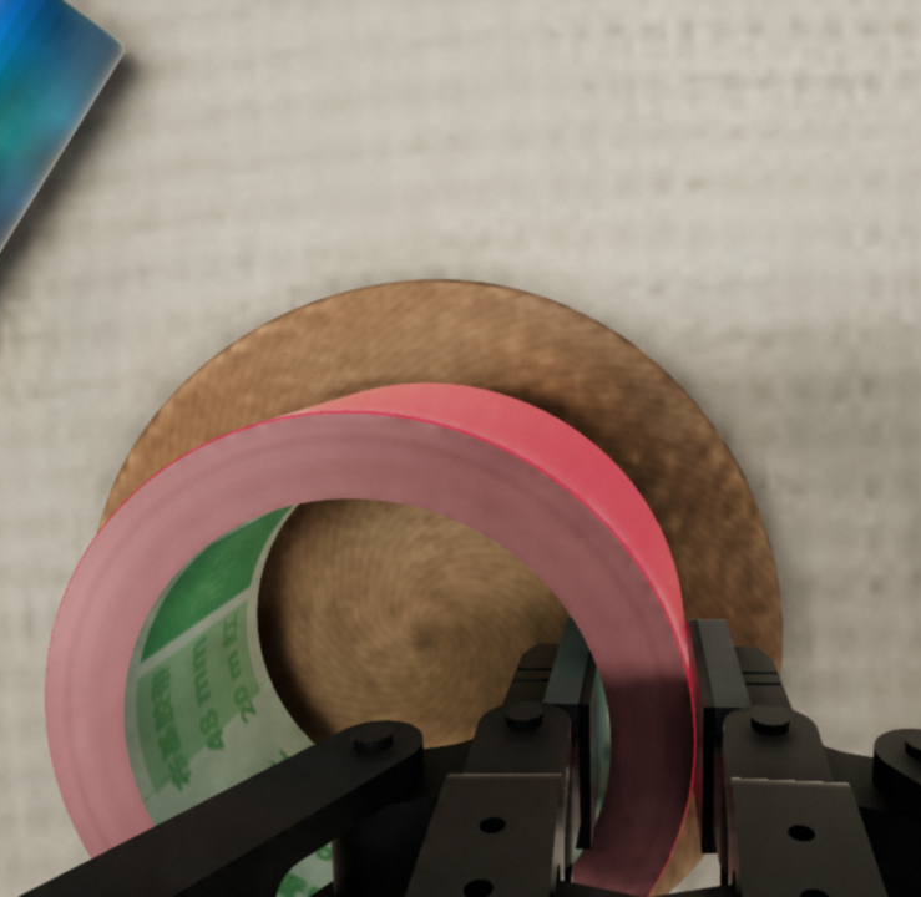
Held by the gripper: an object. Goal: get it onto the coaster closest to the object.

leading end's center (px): (437, 628)
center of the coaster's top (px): (428, 635)
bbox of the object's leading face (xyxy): [196, 382, 683, 851]
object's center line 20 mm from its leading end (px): (410, 668)
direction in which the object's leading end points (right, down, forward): [0.05, -0.16, 0.99]
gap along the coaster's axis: 14 mm
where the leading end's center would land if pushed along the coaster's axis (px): (452, 612)
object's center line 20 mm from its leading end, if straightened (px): (411, 655)
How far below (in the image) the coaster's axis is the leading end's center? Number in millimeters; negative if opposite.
-5
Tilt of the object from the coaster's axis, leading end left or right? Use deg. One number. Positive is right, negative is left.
+1
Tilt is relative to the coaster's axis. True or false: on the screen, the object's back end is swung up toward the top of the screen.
False
